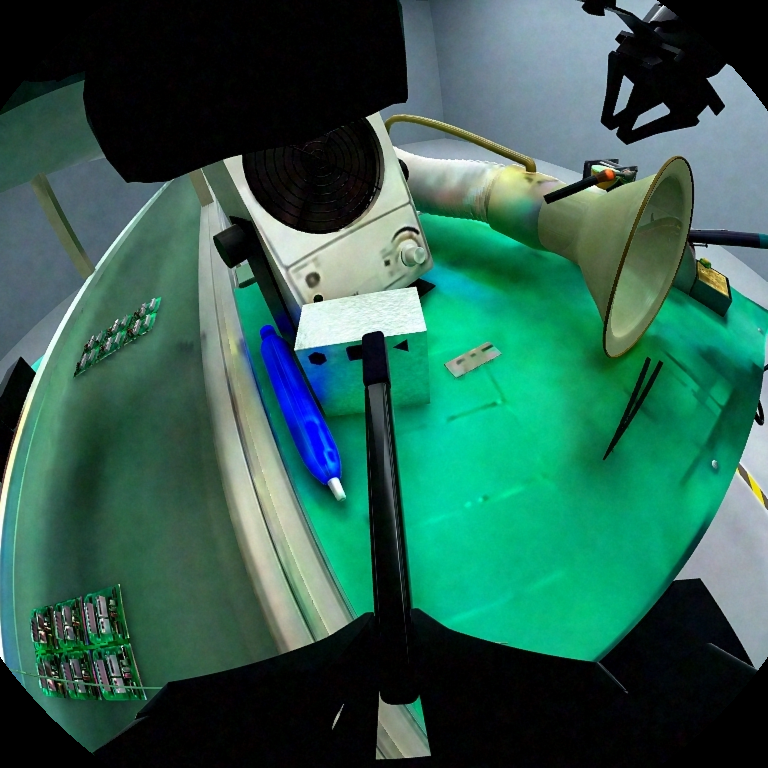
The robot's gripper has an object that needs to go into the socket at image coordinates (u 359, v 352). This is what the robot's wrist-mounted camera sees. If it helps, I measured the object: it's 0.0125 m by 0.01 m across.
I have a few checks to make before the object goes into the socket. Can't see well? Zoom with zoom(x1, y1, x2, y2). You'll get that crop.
zoom(290, 250, 460, 420)
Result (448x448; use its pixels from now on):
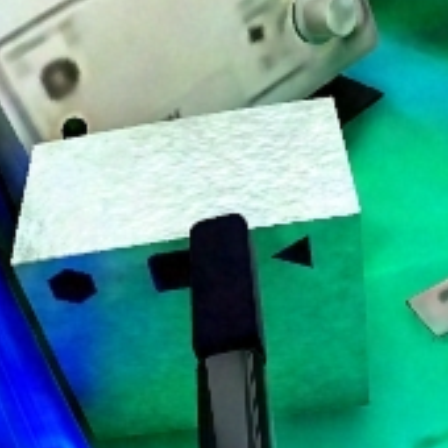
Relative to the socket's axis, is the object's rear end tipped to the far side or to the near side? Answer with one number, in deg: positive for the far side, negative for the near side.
-3
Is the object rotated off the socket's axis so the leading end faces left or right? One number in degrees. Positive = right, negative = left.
0
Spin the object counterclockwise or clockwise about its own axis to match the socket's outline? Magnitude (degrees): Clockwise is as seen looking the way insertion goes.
clockwise, 5°
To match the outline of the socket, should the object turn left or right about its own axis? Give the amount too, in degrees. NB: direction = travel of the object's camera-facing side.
right, 5°
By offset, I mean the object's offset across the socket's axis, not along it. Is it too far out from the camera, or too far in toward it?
Too far in toward the camera, 19 mm.
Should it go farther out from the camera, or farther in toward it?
Farther out from the camera, 19 mm.
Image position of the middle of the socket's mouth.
(182, 269)
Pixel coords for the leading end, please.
(221, 230)
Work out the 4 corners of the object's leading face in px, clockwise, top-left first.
(189, 219), (241, 207), (252, 241), (201, 253)
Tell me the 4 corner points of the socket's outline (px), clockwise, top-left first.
(148, 257), (207, 248), (215, 281), (159, 290)
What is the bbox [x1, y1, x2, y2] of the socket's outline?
[148, 248, 215, 290]
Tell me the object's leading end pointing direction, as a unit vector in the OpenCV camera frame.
[-0.06, -0.73, 0.68]
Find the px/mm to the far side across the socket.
3.0
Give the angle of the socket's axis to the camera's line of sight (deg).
45°
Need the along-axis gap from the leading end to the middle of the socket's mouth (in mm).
7 mm
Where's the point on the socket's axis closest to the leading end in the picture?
(183, 292)
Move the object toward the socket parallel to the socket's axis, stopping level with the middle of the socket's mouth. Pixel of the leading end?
(220, 208)
